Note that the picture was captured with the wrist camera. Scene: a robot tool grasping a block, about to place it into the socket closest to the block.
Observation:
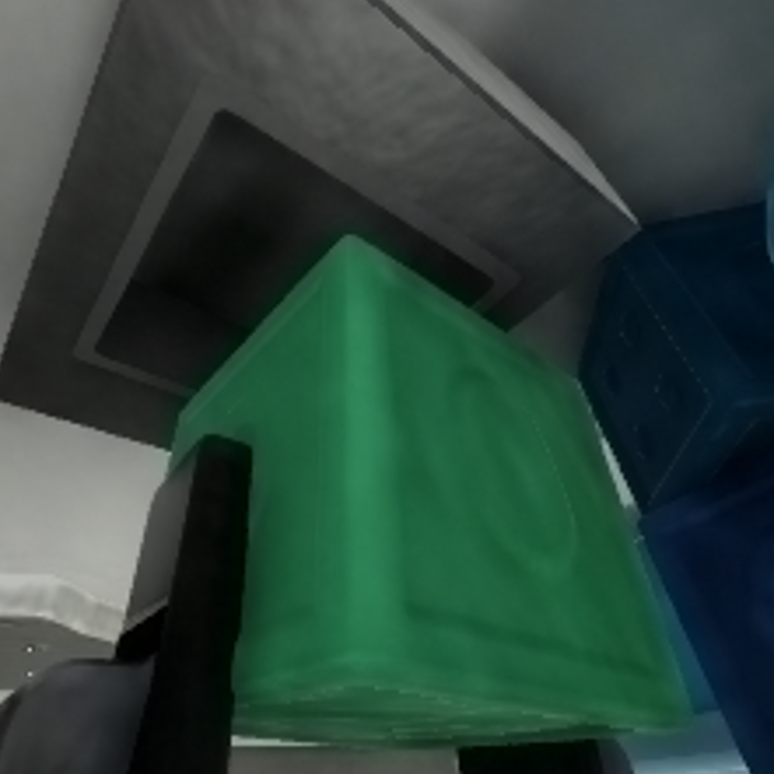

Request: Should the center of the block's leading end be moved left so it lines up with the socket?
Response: yes

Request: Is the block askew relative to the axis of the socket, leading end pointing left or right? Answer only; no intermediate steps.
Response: right

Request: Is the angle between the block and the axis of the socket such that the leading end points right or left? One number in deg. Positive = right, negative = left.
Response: +4

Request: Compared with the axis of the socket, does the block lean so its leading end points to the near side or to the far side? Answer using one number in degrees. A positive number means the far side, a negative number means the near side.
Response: -1

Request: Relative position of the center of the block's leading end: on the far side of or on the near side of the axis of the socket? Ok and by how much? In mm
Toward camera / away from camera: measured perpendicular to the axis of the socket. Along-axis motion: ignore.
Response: 9.0 mm to the far side

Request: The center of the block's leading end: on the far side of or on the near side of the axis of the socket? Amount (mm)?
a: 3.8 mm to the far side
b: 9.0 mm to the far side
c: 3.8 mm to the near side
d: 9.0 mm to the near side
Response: b
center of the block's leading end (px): (368, 395)
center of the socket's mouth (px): (285, 319)
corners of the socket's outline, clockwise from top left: (220, 102), (500, 282), (321, 435), (91, 353)
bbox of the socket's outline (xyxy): [91, 102, 500, 435]
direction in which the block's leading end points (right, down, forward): [0.02, -0.79, 0.61]
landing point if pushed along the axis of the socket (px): (362, 346)
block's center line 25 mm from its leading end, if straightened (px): (385, 517)
